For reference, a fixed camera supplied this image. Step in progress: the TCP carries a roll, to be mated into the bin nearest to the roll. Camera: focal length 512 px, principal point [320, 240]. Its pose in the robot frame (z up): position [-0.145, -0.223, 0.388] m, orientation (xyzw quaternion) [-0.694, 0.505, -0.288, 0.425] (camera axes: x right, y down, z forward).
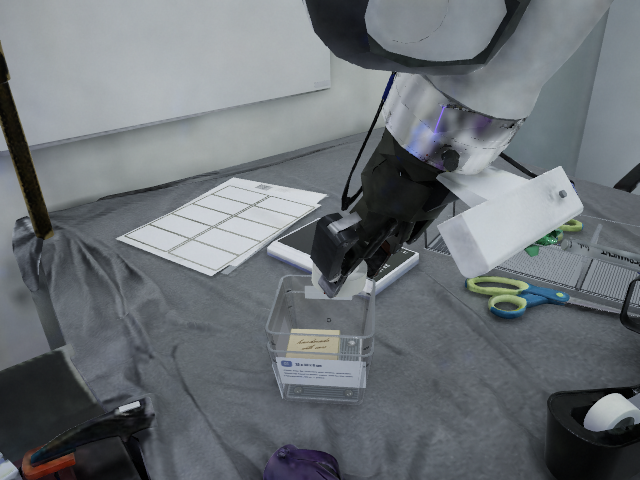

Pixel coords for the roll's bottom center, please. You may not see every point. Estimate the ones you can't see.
[338, 280]

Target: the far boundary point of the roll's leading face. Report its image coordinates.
[337, 265]

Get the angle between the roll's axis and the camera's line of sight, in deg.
55

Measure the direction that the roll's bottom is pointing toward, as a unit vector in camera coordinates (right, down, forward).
[-0.06, 0.85, 0.52]

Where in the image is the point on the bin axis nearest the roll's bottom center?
[323, 289]

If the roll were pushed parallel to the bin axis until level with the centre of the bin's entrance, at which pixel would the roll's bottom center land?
[338, 294]

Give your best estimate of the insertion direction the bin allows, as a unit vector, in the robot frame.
[0.00, 0.00, -1.00]

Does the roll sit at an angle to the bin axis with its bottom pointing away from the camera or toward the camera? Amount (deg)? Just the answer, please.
3 deg away

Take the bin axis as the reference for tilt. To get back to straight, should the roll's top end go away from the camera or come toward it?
Away

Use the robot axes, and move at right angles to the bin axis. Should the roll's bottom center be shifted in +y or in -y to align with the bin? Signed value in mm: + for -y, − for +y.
-10

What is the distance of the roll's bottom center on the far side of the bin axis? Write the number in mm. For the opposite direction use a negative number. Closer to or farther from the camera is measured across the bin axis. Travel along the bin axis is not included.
+15

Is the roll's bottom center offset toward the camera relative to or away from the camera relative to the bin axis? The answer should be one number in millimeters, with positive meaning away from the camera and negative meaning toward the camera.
+15

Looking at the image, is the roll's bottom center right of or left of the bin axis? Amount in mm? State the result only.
15 mm right

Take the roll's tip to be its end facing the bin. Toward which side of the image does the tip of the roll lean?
Left

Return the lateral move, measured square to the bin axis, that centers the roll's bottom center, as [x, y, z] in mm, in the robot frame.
[-18.6, 9.6, 0.0]
